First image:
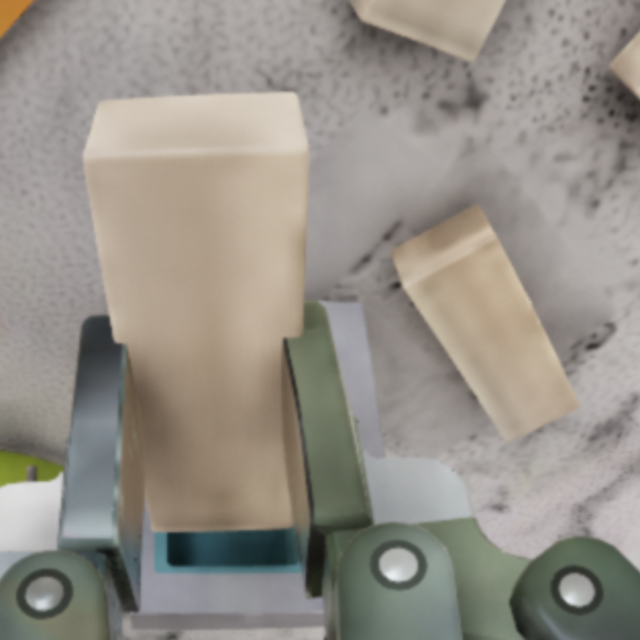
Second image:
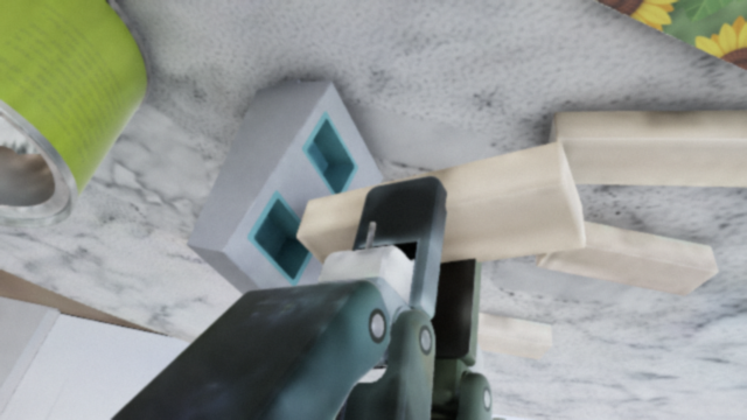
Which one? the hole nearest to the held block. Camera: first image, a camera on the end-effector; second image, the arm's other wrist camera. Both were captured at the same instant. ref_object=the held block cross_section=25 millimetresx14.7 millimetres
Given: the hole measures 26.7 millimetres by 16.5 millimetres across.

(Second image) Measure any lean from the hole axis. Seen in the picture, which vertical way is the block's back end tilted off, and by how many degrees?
Up, 16°
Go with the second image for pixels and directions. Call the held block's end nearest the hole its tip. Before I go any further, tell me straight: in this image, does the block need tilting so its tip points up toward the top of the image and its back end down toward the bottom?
Yes
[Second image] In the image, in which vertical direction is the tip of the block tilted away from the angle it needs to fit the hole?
Down
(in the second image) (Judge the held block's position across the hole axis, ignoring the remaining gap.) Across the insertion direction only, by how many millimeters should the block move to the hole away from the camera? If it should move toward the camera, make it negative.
+3.7 mm
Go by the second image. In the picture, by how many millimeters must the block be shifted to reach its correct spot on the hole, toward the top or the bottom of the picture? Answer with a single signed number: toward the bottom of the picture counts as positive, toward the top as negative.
+1.5 mm
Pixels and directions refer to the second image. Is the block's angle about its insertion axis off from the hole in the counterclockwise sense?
No.
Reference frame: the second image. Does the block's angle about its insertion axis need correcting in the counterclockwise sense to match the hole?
Yes.
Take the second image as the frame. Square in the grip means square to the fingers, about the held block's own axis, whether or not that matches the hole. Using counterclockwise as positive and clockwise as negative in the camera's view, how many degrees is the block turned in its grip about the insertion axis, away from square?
-2°
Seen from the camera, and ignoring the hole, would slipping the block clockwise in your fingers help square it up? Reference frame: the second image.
No
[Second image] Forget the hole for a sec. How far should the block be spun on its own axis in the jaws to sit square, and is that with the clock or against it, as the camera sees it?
2 degrees against the clock
